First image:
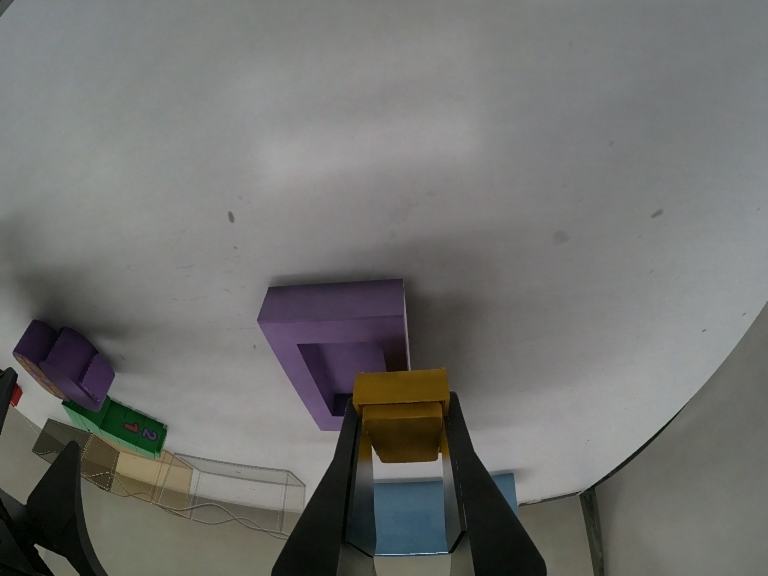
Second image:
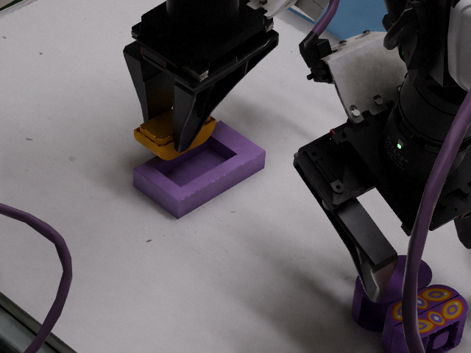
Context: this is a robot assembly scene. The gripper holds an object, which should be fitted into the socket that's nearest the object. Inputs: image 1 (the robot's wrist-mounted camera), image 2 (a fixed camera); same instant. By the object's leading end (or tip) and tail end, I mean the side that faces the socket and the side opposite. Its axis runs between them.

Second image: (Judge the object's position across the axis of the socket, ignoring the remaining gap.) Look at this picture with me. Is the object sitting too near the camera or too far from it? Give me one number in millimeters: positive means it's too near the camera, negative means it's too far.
-15 mm
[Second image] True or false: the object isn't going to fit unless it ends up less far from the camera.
True
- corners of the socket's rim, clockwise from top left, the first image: (296, 343), (381, 341), (394, 415), (332, 416)
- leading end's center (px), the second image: (173, 142)
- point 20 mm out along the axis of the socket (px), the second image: (196, 141)
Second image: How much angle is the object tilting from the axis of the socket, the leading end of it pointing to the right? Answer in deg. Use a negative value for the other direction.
-1.7
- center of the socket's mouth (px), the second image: (195, 160)
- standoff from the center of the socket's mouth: 5 mm
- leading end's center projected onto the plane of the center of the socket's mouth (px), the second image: (173, 147)
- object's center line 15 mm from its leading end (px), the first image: (406, 424)
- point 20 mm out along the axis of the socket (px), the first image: (348, 426)
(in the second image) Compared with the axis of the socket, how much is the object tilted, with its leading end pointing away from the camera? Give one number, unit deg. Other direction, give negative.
-2.4
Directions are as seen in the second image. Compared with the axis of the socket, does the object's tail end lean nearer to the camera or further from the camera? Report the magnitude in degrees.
2.4° further
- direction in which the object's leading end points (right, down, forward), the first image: [0.01, -0.72, 0.69]
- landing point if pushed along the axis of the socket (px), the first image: (405, 381)
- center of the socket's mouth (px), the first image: (352, 386)
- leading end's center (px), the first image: (405, 392)
